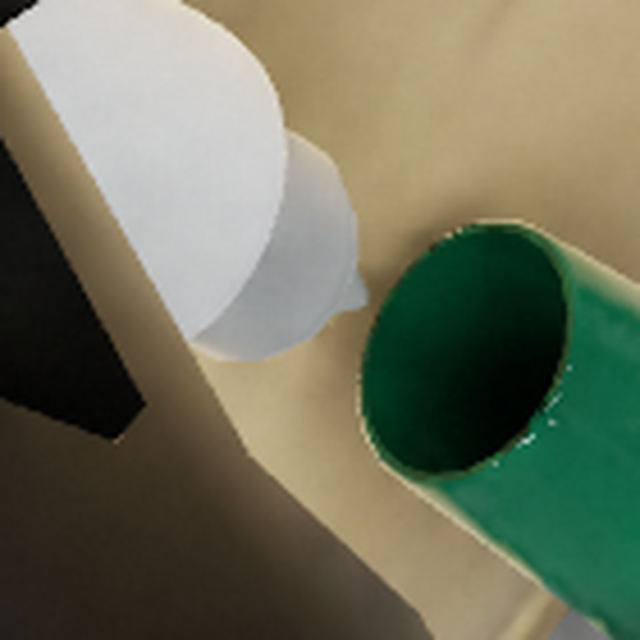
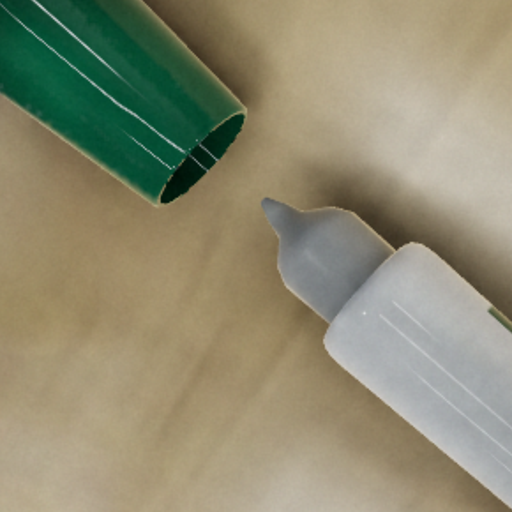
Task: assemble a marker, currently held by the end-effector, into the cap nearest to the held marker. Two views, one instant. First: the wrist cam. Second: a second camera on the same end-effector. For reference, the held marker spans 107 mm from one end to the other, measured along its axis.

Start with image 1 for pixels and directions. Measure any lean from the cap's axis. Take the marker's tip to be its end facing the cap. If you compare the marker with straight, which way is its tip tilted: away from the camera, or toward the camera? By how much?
Away from the camera, 5 degrees
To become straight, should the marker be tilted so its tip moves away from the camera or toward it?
It should be tilted so its tip moves toward the camera.
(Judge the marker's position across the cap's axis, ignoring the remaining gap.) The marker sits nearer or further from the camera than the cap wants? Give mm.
Further, 0.7 mm.
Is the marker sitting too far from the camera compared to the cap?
Yes
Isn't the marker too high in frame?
No
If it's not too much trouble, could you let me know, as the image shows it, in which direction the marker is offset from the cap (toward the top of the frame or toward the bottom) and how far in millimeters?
Toward the bottom of the frame, 0.7 mm
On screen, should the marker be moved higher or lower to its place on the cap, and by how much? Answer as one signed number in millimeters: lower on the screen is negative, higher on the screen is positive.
+0.7 mm
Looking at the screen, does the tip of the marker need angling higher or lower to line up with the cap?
Lower
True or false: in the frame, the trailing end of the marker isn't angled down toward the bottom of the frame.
False
